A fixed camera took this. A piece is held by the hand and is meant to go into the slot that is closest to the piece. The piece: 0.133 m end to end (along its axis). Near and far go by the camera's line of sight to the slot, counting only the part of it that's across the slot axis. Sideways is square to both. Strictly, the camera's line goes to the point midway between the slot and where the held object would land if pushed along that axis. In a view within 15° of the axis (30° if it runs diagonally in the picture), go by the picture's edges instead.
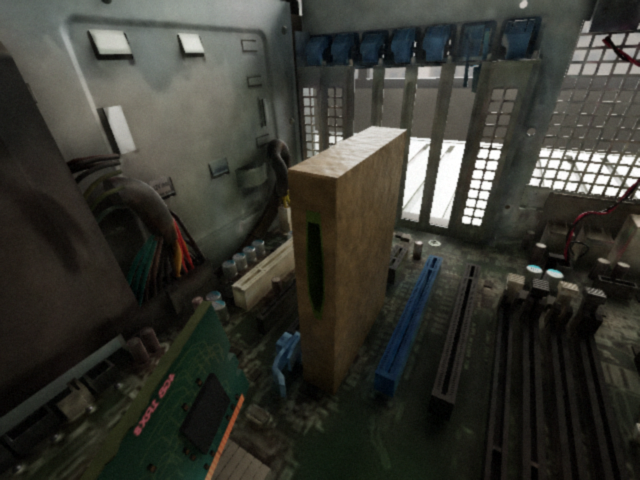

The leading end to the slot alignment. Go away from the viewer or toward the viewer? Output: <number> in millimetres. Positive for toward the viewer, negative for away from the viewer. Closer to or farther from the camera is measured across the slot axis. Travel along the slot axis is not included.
-2.1
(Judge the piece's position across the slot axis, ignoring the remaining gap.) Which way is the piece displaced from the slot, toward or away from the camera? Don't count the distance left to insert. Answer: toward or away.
toward
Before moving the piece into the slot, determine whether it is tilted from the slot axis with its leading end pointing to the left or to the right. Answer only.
Left
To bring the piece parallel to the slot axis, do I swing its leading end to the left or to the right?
Right
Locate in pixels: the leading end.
(230, 349)
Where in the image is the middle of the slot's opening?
(315, 271)
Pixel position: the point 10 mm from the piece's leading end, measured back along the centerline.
(204, 399)
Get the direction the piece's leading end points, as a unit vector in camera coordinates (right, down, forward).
[0.23, -0.62, 0.75]
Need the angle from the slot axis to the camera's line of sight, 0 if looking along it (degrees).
48
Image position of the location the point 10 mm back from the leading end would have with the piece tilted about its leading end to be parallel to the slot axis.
(190, 390)
